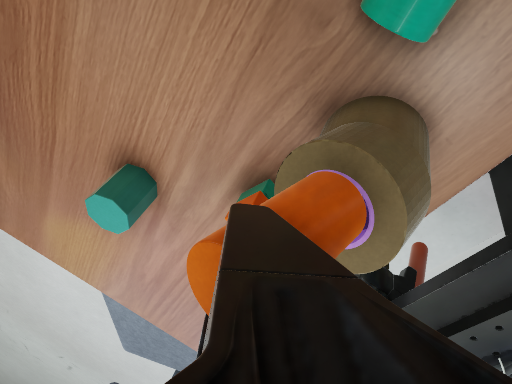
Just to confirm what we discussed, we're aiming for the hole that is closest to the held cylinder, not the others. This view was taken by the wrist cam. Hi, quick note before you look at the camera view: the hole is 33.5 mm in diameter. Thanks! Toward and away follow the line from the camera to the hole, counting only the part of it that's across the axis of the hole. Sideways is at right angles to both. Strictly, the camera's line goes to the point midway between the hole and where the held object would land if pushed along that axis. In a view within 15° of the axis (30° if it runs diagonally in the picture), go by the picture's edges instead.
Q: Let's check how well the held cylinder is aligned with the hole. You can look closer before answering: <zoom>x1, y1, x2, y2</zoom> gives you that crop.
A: <zoom>250, 110, 440, 300</zoom>
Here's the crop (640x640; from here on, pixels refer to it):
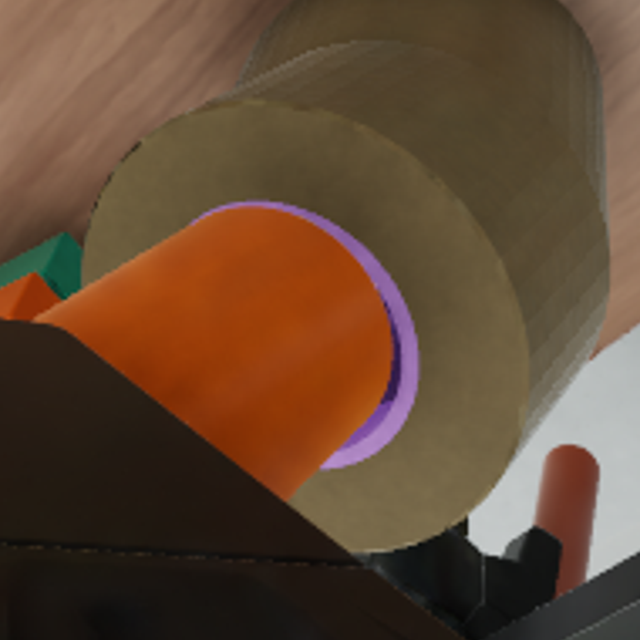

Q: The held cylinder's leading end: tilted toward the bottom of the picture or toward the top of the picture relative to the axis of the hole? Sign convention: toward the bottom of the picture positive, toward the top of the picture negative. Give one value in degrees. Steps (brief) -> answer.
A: Leading end at (271, 327)
20 mm back along its center line: (177, 400)
If it were straight, that would be at (177, 402)
The difference has a component of 1.9 px toward the top of the picture
At about 10.02 px/mm, that's 1.9 / 10.02 = 0.2 mm
Its back end leans asin(0.2 / 20) = 1° that way, so its leading end points toward the bottom of the picture
Answer: 1

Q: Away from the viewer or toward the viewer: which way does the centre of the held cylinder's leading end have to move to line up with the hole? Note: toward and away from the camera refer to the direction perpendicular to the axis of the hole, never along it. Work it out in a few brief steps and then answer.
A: Leading end at (271, 327), hole at (277, 338)
Gap along the axis ≈ 18.9 mm
Pushed straight in, it lands at (343, 268)
Its miss has a component of 95.8 px toward the viewer
Scale that way ≈ 6.54 px/mm
Offset = 95.8 / 6.54 = 14.6 mm
Answer: Away

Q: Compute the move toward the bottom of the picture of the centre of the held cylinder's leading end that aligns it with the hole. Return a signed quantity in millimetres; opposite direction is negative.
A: 1.6
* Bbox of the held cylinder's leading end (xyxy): [161, 203, 394, 443]
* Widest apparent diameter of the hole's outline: 260 px
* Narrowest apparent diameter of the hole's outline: 206 px
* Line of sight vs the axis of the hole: 37 degrees
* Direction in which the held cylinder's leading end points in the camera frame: [0.62, -0.34, 0.71]
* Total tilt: 1 degree
